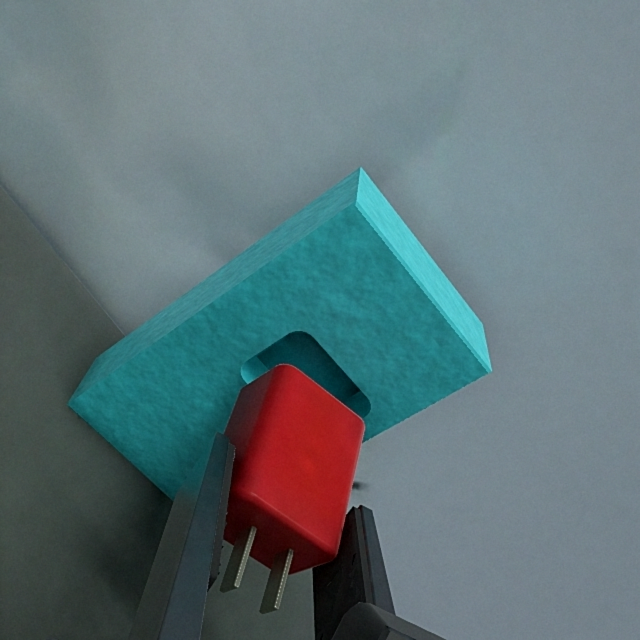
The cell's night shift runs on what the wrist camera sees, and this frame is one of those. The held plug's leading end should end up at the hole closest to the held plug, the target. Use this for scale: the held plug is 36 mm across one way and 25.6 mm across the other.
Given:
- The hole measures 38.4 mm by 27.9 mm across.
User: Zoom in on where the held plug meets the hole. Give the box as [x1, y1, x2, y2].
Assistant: [80, 260, 460, 640]
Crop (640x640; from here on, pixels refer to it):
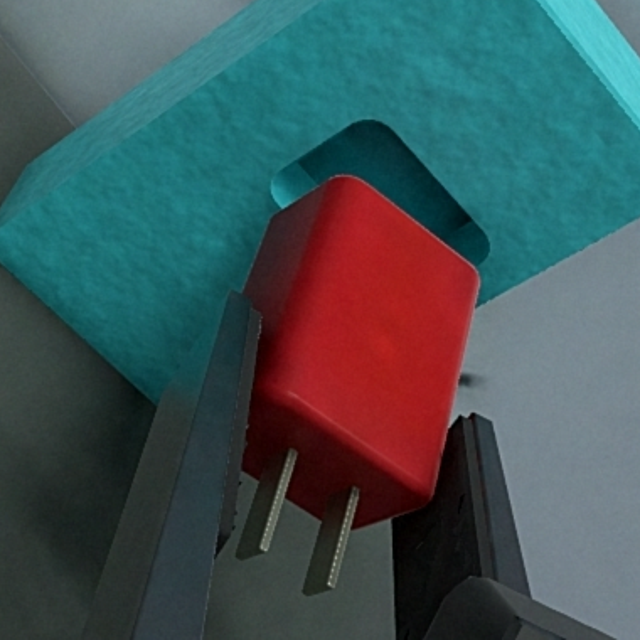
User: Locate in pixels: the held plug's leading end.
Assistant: (376, 246)
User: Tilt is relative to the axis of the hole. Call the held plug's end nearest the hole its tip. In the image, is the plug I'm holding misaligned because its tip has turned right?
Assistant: Yes
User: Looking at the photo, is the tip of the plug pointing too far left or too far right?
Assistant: It's pointing too far right.
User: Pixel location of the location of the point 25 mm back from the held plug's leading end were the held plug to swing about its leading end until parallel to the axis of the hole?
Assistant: (360, 335)
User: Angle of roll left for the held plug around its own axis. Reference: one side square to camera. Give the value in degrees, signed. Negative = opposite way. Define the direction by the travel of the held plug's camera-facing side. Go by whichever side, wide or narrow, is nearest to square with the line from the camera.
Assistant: -31
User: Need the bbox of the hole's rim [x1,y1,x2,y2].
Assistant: [258, 108, 501, 317]
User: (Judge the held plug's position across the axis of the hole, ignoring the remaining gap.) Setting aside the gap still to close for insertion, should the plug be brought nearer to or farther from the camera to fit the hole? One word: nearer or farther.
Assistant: nearer
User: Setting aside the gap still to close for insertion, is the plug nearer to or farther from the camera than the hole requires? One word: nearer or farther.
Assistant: farther
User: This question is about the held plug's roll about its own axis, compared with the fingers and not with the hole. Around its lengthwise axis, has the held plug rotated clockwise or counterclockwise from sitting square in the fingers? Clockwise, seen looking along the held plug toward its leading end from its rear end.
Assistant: clockwise
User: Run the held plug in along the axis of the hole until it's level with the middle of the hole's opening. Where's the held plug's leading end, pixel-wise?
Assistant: (379, 226)
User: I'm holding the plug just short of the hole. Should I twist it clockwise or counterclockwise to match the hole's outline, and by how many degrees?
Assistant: Clockwise, 7 degrees.
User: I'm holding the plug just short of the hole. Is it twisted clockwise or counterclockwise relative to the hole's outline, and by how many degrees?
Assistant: Counterclockwise, 7 degrees.
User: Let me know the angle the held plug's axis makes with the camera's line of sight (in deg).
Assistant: 52
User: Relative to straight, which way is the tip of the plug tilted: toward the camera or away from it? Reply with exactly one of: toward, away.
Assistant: toward
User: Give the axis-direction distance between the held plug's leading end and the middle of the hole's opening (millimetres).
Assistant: 6.4
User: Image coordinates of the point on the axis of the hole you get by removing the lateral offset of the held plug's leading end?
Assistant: (377, 238)
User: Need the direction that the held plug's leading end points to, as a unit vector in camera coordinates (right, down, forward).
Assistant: [0.21, -0.68, 0.70]
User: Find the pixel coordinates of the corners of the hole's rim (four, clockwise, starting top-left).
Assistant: (258, 184), (374, 108), (501, 251), (386, 317)
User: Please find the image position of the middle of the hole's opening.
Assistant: (380, 218)
